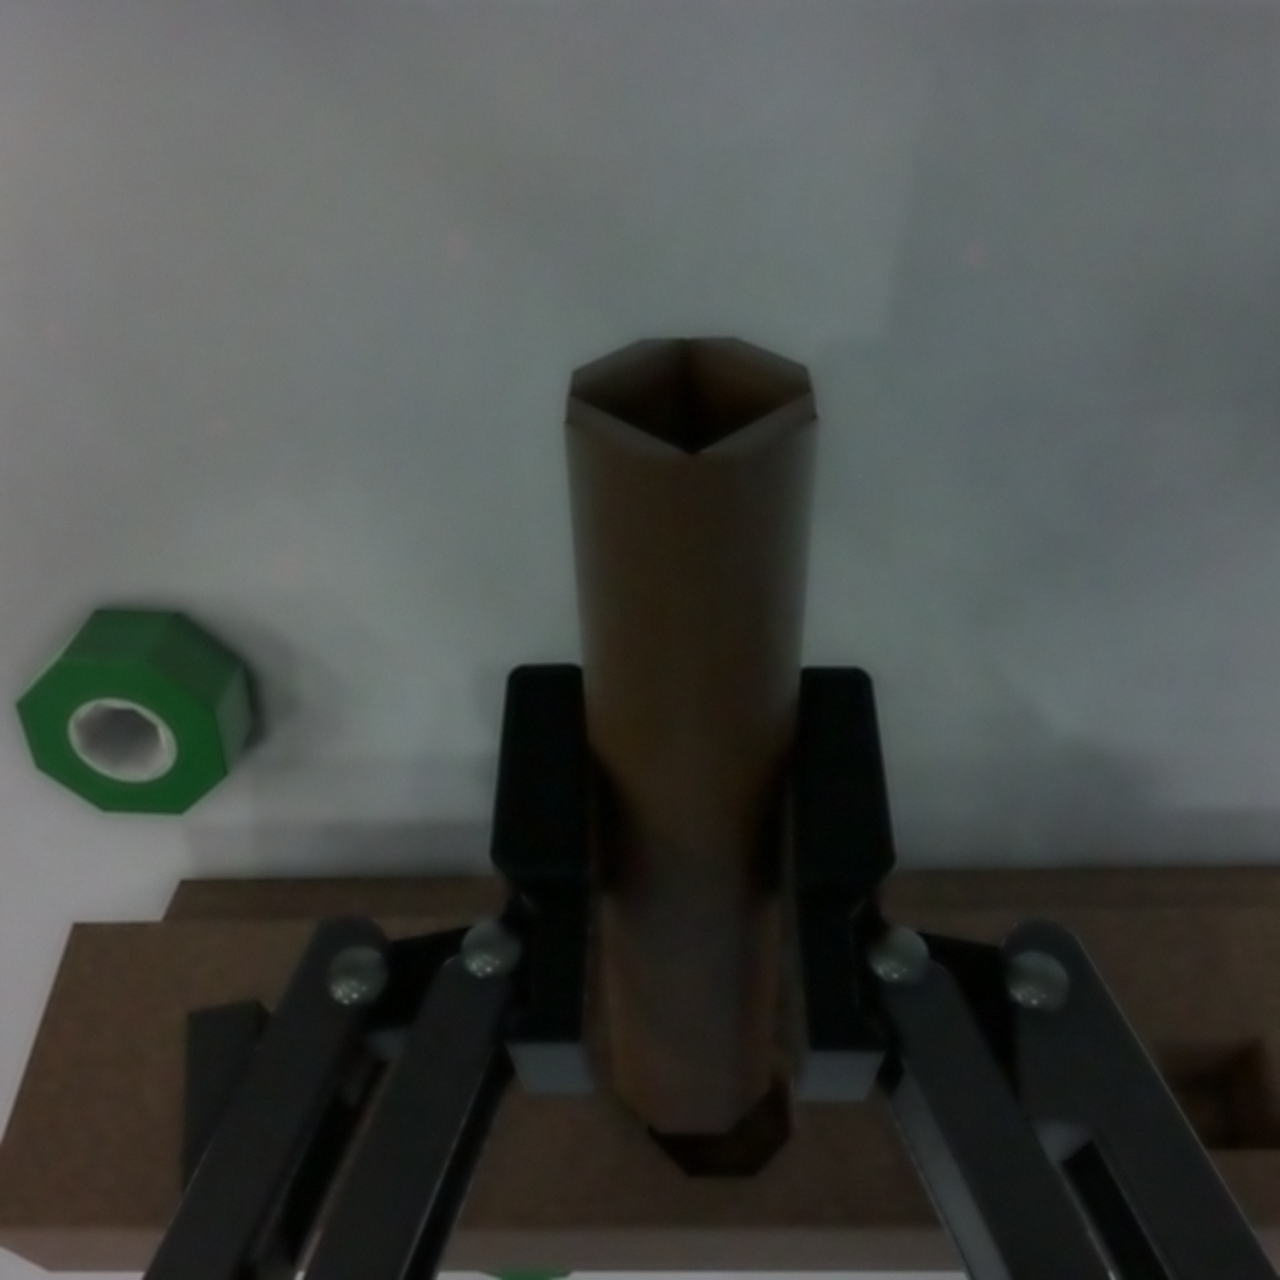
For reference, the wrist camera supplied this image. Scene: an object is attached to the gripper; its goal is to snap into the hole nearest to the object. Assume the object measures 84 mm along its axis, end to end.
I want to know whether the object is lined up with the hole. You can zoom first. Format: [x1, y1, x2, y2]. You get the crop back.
[490, 570, 1090, 1170]
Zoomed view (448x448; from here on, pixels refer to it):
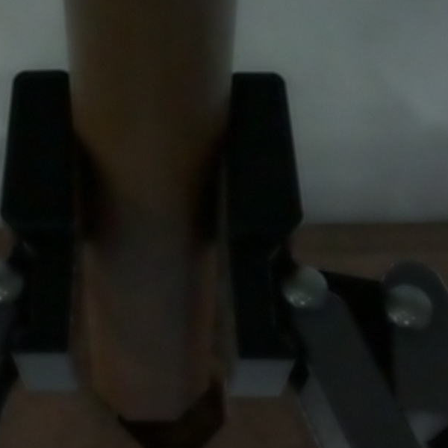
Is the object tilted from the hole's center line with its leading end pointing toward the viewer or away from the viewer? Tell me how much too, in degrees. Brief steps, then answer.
Leading end at (150, 367)
50 mm back along its center line: (149, 131)
If it were straight, that would be at (145, 203)
The difference has a component of 77.0 px away from the viewer
At about 7.66 px/mm, that's 77.0 / 7.66 = 10.1 mm
Its back end leans asin(10.1 / 50) = 12° that way, so its leading end points toward the viewer
=> toward, 12°
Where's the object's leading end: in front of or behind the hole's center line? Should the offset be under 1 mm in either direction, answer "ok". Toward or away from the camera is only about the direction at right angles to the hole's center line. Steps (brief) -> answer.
Leading end at (150, 367), hole at (171, 392)
Gap along the axis ≈ 5.4 mm
Pushed straight in, it lands at (150, 380)
Its miss has a component of 11.7 px away from the viewer
Scale that way ≈ 6.52 px/mm
Offset = 11.7 / 6.52 = 1.8 mm
=> behind
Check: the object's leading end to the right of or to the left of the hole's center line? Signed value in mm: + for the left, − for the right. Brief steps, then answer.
Leading end at (150, 367), hole at (171, 392)
Gap along the axis ≈ 5.4 mm
Pushed straight in, it lands at (150, 380)
Its miss has a component of 20.4 px to the left
Scale that way ≈ 6.46 px/mm
Offset = 20.4 / 6.46 = 3.2 mm
=> 3.2
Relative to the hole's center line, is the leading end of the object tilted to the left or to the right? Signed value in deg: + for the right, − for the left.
0
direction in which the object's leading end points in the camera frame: [0.03, 0.77, 0.64]
